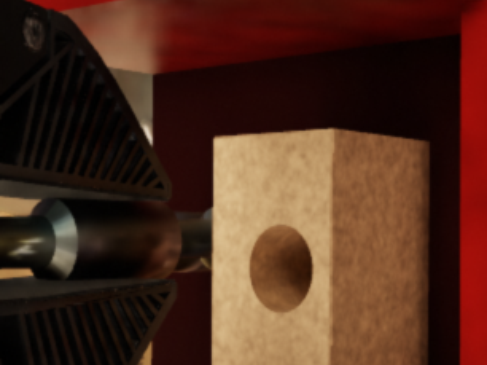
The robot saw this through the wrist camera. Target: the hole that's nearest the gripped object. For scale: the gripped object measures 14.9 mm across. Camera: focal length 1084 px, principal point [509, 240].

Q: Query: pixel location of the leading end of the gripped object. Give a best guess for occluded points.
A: [154, 240]
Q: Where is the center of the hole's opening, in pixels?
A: [280, 268]
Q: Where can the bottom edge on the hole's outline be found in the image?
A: [280, 313]
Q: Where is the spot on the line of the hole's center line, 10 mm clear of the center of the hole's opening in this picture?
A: [244, 269]
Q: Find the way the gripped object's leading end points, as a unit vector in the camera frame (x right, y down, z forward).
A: [0.54, -0.01, 0.84]
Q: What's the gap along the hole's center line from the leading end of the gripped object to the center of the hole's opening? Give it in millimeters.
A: 29.7 mm
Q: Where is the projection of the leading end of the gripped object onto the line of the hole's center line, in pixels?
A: [164, 271]
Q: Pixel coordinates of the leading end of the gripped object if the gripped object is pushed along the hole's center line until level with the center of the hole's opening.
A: [271, 241]
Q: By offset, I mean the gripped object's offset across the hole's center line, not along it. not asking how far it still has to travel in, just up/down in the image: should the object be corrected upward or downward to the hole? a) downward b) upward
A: a
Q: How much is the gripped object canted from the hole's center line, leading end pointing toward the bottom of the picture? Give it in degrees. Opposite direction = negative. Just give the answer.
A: -1
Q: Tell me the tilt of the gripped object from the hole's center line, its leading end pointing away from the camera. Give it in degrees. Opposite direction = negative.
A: 0
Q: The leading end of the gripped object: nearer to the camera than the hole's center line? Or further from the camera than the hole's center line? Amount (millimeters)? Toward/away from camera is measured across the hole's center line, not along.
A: 2.6 mm further
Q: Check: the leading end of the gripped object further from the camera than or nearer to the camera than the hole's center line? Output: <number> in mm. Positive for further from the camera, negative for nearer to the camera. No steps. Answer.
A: 2.6
